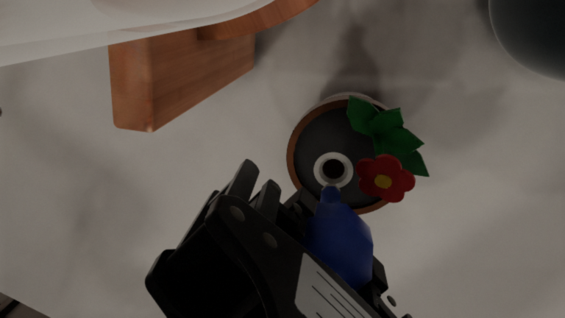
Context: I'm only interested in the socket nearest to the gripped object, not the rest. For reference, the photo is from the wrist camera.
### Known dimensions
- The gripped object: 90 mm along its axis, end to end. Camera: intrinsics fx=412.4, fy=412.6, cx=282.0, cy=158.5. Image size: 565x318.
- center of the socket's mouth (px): [333, 170]
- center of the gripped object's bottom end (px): [330, 191]
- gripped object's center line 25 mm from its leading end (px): [330, 206]
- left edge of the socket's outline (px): [319, 169]
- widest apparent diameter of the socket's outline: 27 px
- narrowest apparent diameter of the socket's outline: 25 px
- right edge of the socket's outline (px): [346, 171]
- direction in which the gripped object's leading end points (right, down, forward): [0.13, -0.23, 0.97]
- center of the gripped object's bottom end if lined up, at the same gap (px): [332, 175]
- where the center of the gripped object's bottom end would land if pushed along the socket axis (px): [331, 186]
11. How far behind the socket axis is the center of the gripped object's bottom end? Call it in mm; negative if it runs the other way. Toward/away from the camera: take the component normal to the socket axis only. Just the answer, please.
9.7
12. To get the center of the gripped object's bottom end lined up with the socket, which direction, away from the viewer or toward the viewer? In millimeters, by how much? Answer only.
toward, 9.7 mm
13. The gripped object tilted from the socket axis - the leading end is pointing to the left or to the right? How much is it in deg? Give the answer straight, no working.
left, 1°
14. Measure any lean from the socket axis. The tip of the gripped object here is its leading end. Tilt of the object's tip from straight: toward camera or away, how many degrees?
Away, 8°
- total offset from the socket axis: 9.7 mm
